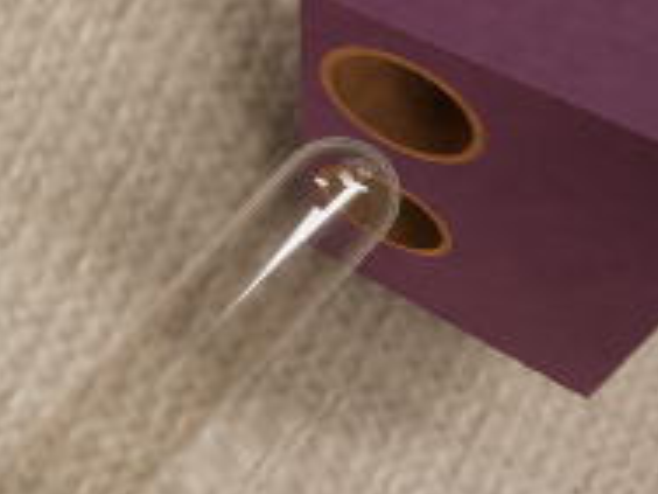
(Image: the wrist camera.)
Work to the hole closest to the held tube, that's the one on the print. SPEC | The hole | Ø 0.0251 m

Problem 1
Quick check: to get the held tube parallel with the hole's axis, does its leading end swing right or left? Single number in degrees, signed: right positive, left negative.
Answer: -7

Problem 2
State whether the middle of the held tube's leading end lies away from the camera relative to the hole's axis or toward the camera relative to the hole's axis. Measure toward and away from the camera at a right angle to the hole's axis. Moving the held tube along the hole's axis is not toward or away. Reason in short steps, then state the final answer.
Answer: Leading end at [374, 155], hole at [398, 106]
Gap along the axis ≈ 6.5 mm
Pushed straight in, it lands at [396, 125]
Its miss has a component of 17.7 px away from the camera
Scale that way ≈ 2.82 px/mm
Offset = 17.7 / 2.82 = 6.3 mm
Answer: away

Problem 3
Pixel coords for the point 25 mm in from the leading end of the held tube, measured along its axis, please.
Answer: [274, 262]

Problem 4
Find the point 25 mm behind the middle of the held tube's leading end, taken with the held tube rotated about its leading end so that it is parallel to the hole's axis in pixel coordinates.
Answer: [289, 274]

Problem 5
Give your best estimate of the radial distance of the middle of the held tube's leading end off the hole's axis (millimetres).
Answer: 6.5
